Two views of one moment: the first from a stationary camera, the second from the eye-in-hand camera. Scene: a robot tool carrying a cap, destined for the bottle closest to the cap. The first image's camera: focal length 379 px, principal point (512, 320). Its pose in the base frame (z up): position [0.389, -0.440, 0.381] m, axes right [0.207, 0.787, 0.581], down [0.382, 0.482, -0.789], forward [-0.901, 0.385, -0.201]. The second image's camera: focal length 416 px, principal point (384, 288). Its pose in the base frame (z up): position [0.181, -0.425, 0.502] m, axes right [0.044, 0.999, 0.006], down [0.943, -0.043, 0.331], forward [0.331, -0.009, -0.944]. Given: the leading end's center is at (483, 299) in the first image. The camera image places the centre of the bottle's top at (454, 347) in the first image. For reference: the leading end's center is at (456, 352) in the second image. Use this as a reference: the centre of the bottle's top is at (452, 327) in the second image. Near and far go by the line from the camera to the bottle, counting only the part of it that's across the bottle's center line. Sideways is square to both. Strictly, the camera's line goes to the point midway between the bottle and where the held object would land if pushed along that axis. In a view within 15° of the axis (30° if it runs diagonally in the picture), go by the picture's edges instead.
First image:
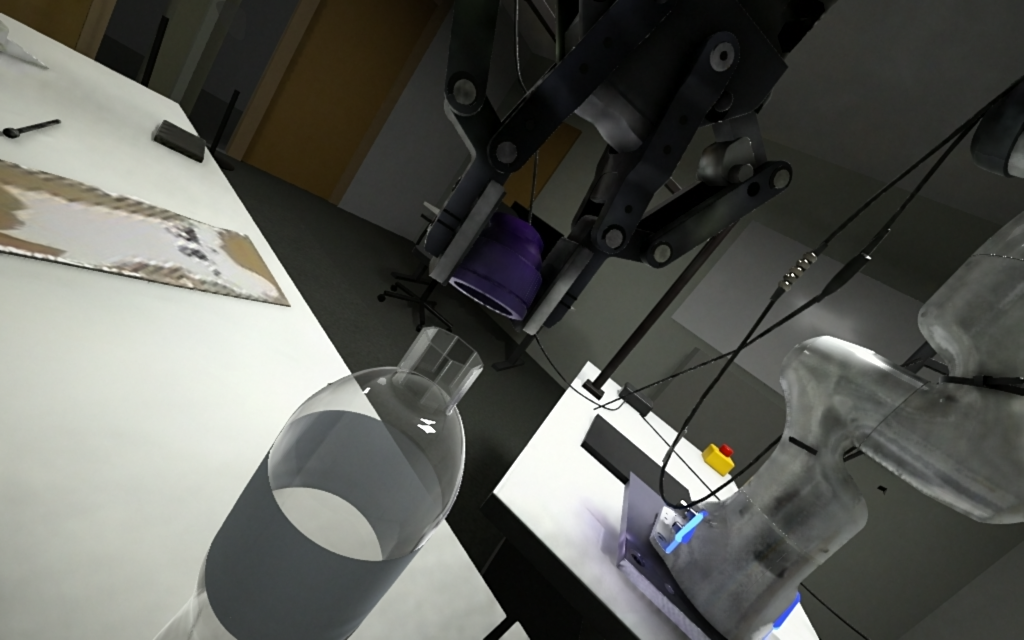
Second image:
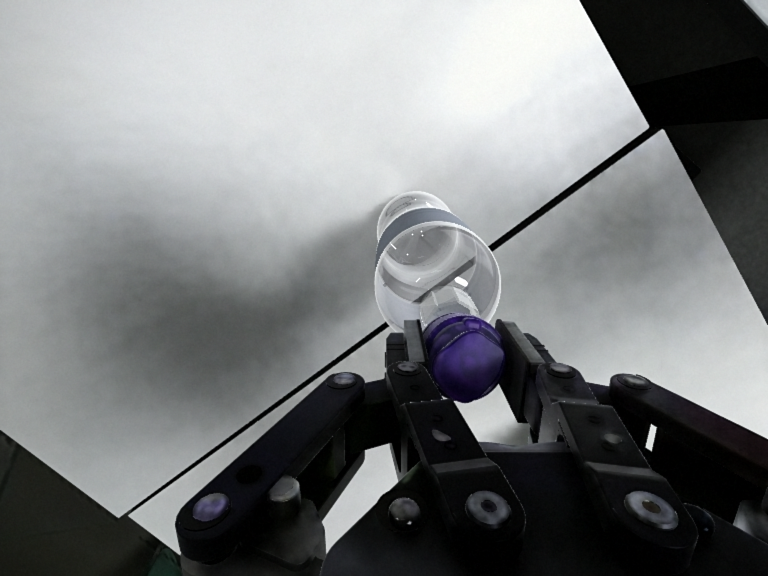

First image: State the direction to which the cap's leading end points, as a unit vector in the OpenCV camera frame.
[-0.48, 0.87, -0.11]
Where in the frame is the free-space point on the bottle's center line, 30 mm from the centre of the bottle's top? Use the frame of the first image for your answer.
(500, 282)
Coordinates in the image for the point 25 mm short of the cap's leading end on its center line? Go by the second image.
(469, 364)
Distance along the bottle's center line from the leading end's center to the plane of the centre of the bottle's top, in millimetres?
21.5 mm
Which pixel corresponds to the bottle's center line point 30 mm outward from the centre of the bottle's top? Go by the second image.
(465, 361)
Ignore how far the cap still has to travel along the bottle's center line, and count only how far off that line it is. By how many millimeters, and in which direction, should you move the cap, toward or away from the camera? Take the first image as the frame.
1.3 mm away from the camera
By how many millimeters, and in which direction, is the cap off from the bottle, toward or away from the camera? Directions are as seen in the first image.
1.3 mm toward the camera
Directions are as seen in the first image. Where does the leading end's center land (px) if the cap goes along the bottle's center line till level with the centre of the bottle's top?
(450, 345)
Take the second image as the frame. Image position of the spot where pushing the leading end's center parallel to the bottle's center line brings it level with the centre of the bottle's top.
(448, 329)
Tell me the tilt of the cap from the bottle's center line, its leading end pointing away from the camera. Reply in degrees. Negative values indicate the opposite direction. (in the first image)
-18
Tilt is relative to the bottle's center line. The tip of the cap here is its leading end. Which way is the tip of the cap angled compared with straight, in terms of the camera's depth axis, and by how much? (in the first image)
Toward the camera, 18°
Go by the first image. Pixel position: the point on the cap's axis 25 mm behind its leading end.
(516, 240)
